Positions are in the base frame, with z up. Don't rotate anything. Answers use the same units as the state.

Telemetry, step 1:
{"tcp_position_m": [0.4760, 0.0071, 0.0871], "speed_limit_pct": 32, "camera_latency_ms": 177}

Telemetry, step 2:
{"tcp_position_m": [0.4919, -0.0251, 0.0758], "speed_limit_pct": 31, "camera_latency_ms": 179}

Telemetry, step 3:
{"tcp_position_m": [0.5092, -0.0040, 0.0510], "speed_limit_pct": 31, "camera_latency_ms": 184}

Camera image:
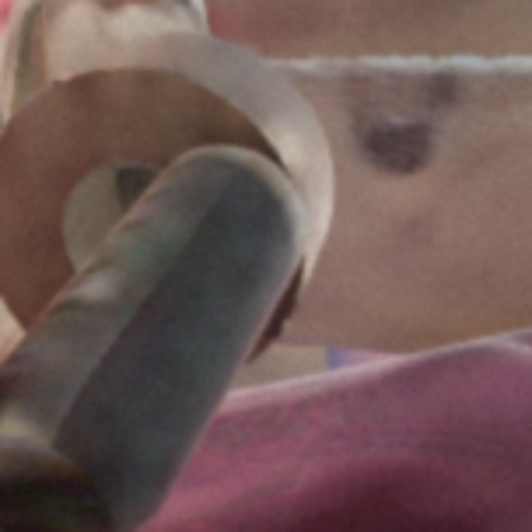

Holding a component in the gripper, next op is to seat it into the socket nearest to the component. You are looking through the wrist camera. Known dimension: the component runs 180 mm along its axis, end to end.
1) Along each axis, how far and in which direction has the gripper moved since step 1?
[0.0332, -0.0111, -0.0361]
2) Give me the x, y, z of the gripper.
[0.5092, -0.0040, 0.0510]
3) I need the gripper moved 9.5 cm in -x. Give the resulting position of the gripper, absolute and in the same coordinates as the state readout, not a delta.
[0.4142, -0.0040, 0.0510]
